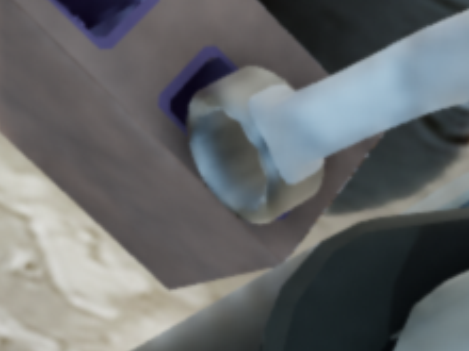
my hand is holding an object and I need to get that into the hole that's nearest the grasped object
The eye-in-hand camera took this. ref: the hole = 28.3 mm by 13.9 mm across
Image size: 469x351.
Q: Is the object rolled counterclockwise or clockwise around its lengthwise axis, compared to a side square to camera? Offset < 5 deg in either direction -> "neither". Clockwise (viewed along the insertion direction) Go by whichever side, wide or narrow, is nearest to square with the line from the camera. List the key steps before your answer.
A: Across its leading end, its midline runs from (207, 126) to (236, 185)
Square to the camera, that would run from (212, 124) to (231, 187)
So it's rolled about 9° counterclockwise
Answer: Counterclockwise
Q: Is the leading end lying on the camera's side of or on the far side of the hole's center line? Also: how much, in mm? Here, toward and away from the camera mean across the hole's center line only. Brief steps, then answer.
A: Leading end at (221, 155), hole at (244, 132)
Gap along the axis ≈ 0.6 mm
Pushed straight in, it lands at (220, 156)
Its miss has a component of 30.4 px towards the camera
Scale that way ≈ 5.2 px/mm
Offset = 30.4 / 5.2 = 5.8 mm
Answer: 5.8 mm to the camera's side
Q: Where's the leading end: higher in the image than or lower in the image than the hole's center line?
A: Lower
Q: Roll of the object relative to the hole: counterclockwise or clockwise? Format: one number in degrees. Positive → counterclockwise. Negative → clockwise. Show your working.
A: Across its leading end, its midline runs from (207, 126) to (236, 185)
Matched to the hole, that would run from (198, 133) to (244, 178)
So it's rolled about 20° clockwise
Answer: -20
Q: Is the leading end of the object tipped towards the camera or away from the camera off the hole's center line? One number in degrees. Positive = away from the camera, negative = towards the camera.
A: 0
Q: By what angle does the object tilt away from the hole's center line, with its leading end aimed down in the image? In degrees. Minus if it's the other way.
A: 0
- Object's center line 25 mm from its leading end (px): (289, 132)
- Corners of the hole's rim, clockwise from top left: (215, 52), (319, 157), (274, 213), (164, 106)
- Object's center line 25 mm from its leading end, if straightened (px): (288, 132)
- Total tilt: 0 deg
